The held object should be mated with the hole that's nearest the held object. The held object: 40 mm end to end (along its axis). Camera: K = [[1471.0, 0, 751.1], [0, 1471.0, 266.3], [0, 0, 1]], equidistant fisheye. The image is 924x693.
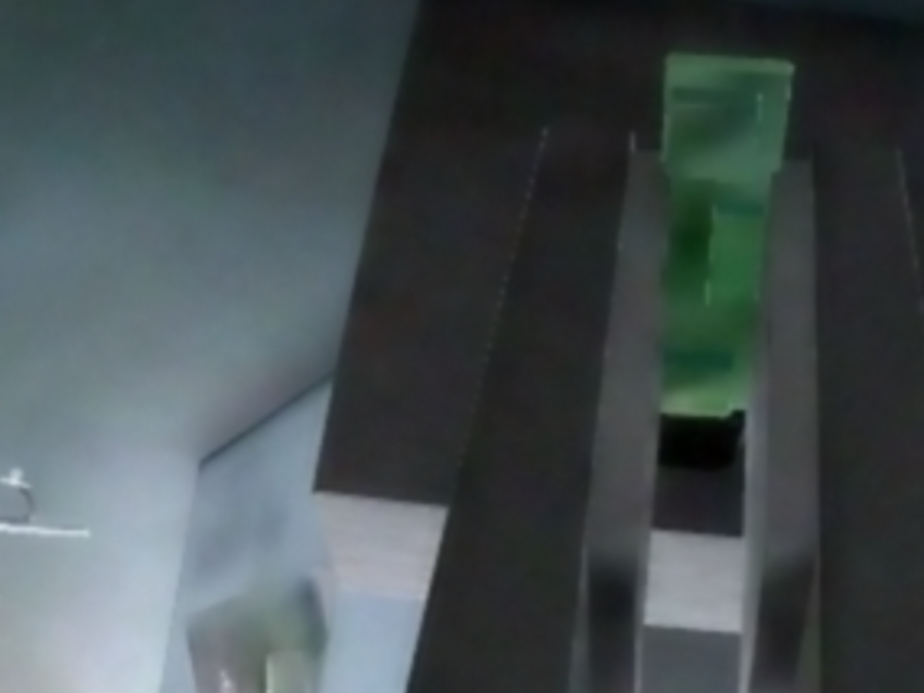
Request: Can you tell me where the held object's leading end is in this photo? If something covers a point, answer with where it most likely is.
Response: [702, 410]
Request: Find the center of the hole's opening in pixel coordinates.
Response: [690, 444]
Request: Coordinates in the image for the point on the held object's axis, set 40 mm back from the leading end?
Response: [729, 70]
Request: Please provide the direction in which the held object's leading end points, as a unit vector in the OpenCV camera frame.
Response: [-0.07, 0.66, 0.75]
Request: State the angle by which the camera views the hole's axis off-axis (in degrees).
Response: 25.9°
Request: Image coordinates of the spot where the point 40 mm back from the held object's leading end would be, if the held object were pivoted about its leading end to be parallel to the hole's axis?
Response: [769, 140]
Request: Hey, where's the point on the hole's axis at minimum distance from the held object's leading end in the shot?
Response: [706, 377]
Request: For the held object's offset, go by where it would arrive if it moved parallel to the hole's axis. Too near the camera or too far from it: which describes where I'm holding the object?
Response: Too near the camera.
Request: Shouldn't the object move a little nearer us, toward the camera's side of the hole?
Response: No
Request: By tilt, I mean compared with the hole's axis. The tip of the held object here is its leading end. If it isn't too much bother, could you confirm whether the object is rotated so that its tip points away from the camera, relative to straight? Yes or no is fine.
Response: No
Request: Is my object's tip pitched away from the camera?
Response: No.
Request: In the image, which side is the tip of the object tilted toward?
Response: Right
